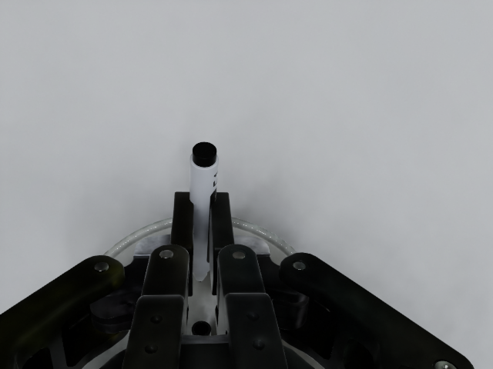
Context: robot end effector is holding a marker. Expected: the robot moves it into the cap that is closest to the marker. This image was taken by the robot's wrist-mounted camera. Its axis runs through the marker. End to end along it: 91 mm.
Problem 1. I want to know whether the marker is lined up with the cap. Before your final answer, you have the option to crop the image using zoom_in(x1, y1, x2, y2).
zoom_in(110, 209, 270, 369)
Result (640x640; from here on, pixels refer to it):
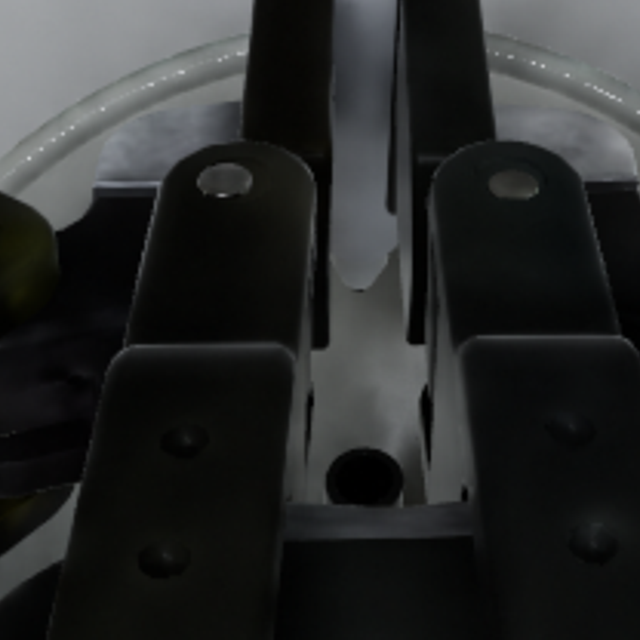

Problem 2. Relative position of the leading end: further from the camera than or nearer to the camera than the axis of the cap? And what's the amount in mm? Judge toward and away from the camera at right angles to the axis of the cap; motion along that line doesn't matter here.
5.0 mm further

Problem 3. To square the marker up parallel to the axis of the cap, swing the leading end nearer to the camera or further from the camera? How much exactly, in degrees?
11.9° nearer

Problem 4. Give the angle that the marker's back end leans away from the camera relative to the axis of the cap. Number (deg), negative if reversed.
-11.9
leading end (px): (358, 291)
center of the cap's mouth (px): (364, 479)
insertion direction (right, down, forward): [-0.08, 0.79, 0.61]
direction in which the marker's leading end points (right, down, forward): [-0.09, 0.64, 0.76]
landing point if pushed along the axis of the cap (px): (353, 446)
